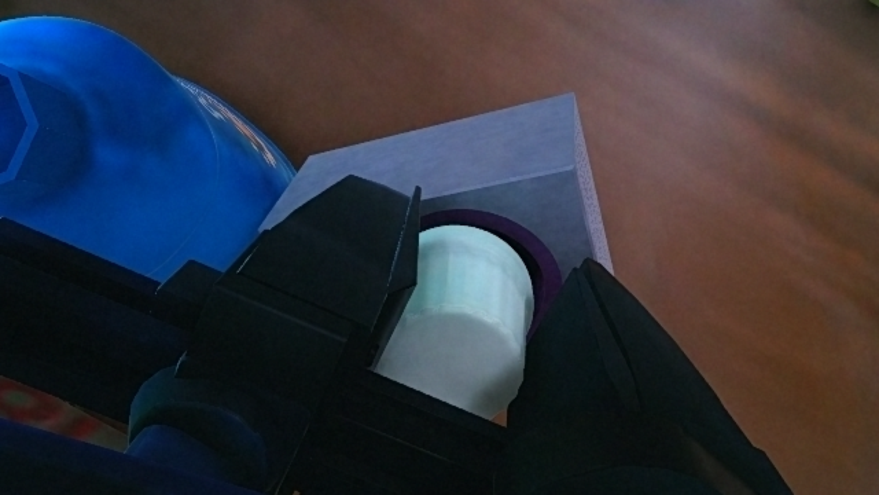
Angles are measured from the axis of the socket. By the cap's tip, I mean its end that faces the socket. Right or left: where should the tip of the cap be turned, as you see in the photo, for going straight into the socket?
right
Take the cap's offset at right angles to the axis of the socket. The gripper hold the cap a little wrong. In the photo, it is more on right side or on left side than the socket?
Left side
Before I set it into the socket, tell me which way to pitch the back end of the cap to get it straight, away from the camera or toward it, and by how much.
Away from the camera by 14°
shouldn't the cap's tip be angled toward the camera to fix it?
yes
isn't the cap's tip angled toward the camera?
no
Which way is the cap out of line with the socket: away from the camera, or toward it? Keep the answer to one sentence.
It is out of line toward the camera.
